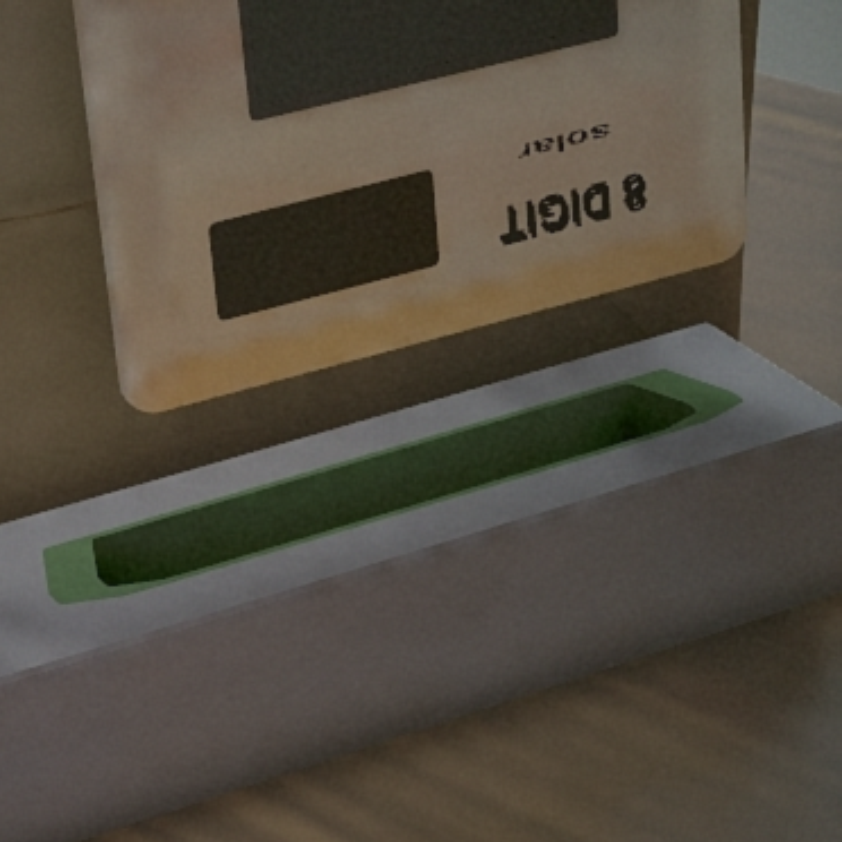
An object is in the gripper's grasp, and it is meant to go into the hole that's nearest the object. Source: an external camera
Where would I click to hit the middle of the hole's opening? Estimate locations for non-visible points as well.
(395, 480)
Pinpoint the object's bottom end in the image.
(439, 330)
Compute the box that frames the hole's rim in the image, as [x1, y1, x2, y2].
[92, 387, 688, 580]
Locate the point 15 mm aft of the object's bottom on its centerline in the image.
(425, 145)
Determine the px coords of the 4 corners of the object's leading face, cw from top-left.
(111, 406), (708, 247), (742, 259), (136, 422)
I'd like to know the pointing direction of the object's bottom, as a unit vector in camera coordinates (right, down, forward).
[0.13, 0.92, 0.36]
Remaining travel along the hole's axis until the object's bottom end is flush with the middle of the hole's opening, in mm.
19.3 mm
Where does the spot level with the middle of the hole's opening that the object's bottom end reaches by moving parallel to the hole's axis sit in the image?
(437, 541)
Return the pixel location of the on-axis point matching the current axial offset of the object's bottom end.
(395, 275)
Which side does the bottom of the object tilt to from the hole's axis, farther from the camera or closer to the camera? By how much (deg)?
8° closer
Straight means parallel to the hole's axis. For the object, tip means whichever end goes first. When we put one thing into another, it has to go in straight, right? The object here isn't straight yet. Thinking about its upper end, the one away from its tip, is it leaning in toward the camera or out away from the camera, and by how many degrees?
Out away from the camera, 8 degrees.
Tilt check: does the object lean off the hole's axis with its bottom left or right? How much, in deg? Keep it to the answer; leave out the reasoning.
5° right
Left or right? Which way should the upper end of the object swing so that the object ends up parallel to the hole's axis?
right
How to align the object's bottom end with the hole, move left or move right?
left
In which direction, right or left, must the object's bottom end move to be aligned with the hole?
left
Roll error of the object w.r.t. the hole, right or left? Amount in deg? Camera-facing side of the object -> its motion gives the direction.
1° left
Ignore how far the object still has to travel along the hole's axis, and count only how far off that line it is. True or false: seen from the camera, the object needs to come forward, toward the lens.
False
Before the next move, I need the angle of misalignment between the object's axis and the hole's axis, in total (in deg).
9
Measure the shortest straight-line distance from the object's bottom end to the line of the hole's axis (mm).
10.5
